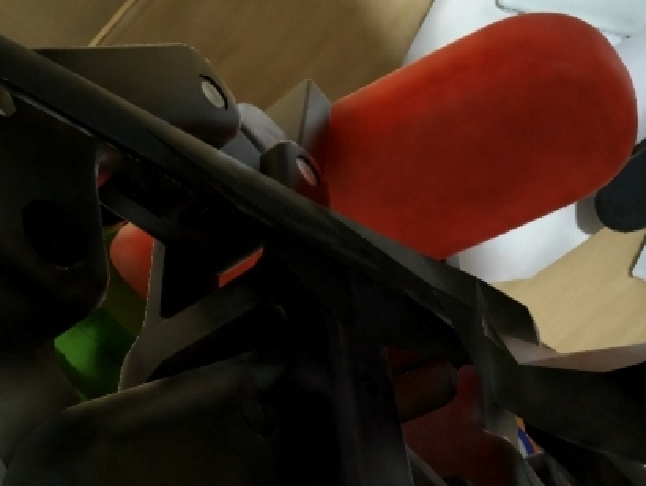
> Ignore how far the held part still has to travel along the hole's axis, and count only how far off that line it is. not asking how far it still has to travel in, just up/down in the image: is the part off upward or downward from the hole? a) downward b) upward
b
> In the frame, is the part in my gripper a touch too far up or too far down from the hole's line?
up
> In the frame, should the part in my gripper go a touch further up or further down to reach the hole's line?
down
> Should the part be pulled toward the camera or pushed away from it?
pulled
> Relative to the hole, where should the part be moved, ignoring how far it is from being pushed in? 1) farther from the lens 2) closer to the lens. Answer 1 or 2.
2
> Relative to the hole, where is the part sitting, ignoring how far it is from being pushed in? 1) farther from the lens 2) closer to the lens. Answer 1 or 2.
1
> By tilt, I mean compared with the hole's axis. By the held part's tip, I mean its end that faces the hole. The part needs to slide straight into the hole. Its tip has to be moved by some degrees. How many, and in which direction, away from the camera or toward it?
4 degrees, toward the camera.
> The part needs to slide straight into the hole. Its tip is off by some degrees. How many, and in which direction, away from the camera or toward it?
4 degrees, away from the camera.
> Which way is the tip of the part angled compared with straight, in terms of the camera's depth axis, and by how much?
Away from the camera, 4°
